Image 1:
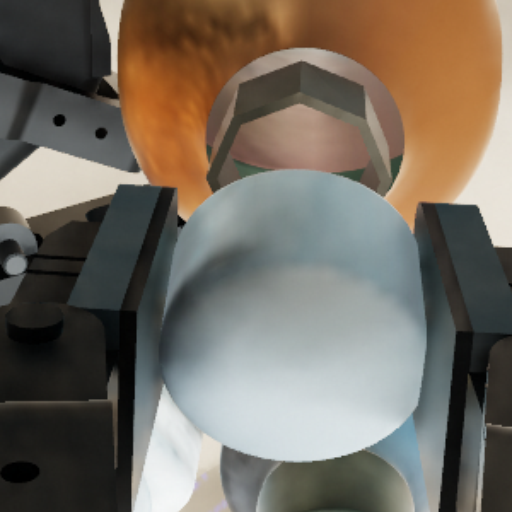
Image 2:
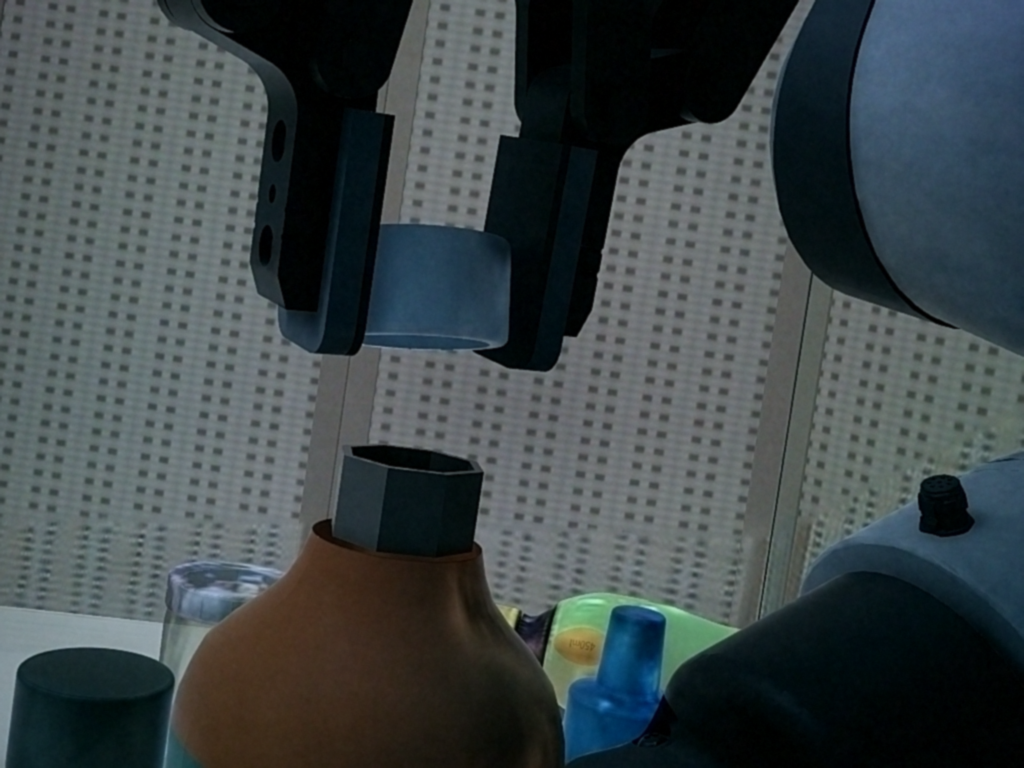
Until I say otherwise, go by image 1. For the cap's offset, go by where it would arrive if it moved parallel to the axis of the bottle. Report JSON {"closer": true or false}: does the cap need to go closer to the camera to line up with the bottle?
{"closer": true}
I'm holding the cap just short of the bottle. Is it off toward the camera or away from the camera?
It's off away from the camera.
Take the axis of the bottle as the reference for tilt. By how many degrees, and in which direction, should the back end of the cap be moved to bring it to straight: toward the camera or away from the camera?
12.1°, toward the camera
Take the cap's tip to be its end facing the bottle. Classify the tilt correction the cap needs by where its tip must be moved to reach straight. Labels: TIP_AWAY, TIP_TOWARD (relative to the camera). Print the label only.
TIP_AWAY
